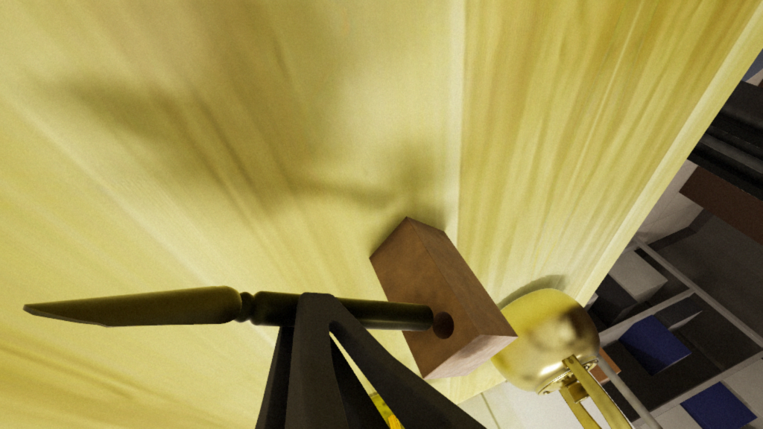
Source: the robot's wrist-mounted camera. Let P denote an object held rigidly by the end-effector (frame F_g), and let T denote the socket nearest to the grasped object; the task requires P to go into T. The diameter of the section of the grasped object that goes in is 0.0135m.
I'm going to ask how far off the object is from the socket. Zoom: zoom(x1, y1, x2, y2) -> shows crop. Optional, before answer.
zoom(360, 260, 480, 380)
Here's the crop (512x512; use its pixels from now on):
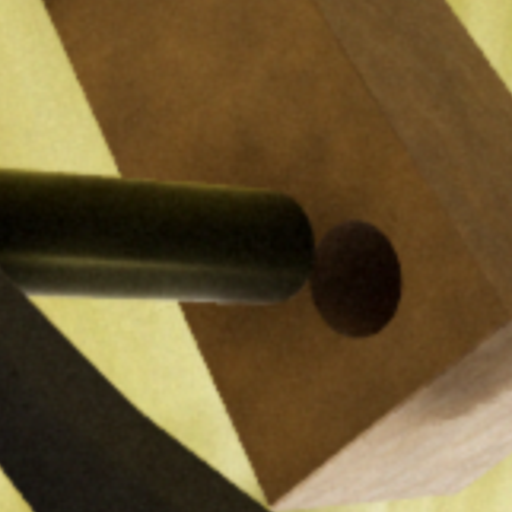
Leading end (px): (274, 246)
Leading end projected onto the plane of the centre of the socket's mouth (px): (328, 251)

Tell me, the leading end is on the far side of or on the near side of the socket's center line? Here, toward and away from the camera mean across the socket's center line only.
Far side

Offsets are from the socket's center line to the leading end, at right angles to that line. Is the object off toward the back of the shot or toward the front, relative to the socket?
Toward the back
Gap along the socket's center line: 11.3 mm
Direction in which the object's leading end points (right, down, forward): [0.72, 0.23, 0.66]

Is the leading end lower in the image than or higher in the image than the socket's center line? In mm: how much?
3.0 mm higher

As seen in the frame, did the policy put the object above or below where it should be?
Above

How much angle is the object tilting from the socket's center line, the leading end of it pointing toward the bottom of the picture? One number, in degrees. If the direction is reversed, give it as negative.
-2

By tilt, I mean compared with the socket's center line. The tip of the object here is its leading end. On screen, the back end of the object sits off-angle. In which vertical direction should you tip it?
Up
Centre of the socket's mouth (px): (354, 278)
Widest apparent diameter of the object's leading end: 114 px
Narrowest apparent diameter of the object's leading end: 85 px
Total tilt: 2°
